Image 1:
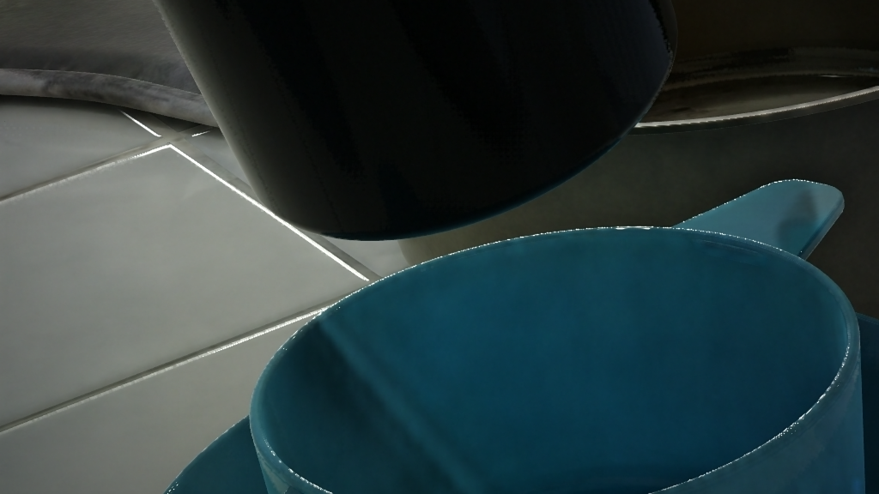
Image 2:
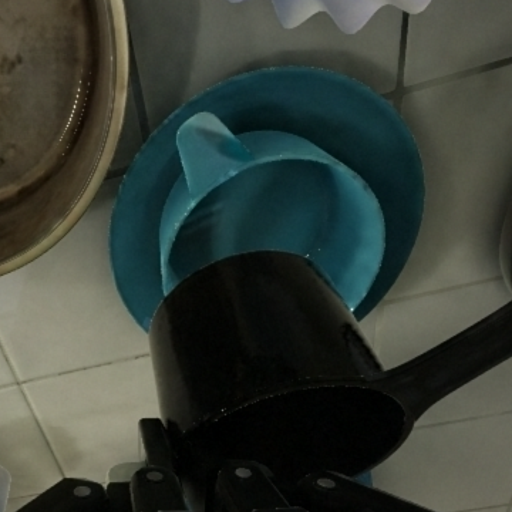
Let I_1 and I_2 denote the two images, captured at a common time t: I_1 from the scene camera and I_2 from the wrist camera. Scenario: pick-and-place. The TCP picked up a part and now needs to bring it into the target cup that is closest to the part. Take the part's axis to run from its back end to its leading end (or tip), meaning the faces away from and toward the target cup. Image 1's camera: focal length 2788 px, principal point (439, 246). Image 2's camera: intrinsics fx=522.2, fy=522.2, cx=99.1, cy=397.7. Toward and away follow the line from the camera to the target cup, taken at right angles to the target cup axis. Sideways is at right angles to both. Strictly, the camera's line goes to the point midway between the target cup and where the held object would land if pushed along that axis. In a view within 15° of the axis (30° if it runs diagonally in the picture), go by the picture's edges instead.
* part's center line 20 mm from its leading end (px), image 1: (422, 3)
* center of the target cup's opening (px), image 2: (271, 269)
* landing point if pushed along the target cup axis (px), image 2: (221, 275)
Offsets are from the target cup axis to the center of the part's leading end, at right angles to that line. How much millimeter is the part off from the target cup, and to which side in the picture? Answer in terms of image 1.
6.9 mm to the left
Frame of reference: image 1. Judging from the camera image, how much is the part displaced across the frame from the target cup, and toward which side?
6.9 mm toward the left
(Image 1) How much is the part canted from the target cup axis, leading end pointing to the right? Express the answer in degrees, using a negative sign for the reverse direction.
11
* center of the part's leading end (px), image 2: (237, 320)
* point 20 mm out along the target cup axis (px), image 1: (534, 246)
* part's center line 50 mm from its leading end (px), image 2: (275, 428)
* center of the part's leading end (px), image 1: (466, 108)
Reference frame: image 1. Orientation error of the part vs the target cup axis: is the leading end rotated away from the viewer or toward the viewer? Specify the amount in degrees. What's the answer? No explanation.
away, 8 degrees
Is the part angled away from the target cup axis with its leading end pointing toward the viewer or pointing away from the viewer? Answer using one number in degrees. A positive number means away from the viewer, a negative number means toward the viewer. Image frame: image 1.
8
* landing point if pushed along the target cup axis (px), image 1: (500, 311)
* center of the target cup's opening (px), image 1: (552, 362)
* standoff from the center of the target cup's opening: 35.7 mm
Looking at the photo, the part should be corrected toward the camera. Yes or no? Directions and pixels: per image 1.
Yes
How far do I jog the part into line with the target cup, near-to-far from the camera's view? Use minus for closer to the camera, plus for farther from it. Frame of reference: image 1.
-20.1 mm
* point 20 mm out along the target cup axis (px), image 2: (283, 292)
